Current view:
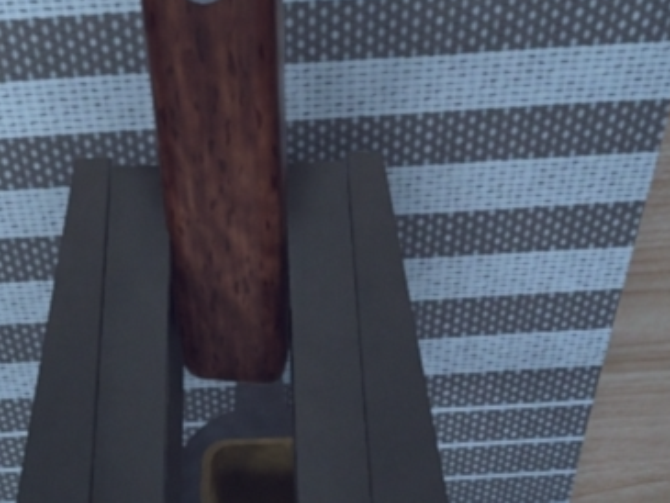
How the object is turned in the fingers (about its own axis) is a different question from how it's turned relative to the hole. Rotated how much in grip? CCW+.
-7.6°
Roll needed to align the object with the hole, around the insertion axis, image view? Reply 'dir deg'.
ccw 7.5
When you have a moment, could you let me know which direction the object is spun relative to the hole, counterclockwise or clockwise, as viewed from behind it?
Clockwise
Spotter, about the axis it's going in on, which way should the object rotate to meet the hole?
Counterclockwise
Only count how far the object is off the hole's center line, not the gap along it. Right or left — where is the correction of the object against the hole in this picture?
Right
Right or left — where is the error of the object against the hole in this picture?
Left
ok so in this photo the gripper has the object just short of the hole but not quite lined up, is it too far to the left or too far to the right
too far to the left
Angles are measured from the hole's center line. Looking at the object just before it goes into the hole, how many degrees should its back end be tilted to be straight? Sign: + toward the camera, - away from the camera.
-2.5°
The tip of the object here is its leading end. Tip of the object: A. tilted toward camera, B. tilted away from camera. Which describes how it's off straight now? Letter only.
B
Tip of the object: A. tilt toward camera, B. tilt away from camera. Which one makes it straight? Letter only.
A
